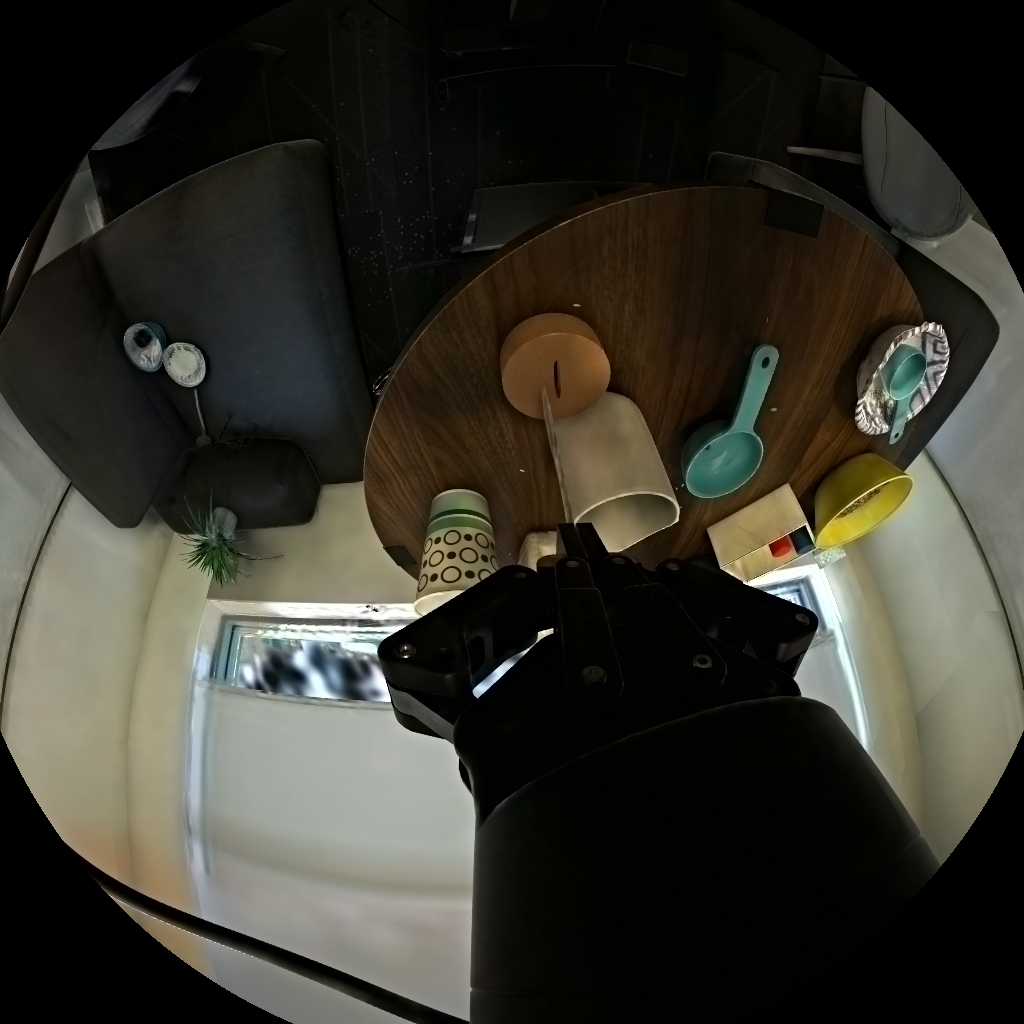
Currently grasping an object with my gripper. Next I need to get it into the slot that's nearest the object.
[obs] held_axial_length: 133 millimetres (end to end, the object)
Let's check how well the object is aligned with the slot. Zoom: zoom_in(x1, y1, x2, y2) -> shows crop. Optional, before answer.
zoom_in(370, 330, 670, 630)
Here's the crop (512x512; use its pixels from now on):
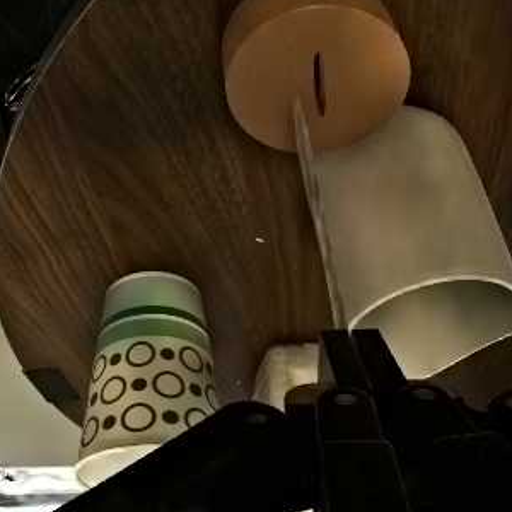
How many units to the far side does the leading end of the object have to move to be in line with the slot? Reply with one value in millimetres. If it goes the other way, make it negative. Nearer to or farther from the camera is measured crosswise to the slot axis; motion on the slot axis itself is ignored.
-13
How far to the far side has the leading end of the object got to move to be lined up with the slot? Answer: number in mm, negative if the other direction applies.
-13
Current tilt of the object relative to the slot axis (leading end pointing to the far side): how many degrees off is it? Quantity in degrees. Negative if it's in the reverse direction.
10
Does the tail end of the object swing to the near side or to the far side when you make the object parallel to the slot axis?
far side
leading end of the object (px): (299, 130)
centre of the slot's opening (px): (319, 86)
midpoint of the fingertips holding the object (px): (346, 362)
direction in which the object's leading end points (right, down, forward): [-0.05, -0.72, 0.69]
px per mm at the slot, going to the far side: 2.0
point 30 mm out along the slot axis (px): (333, 136)
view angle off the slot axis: 38°
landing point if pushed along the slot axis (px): (296, 117)
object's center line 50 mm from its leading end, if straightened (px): (318, 225)
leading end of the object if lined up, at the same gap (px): (323, 98)
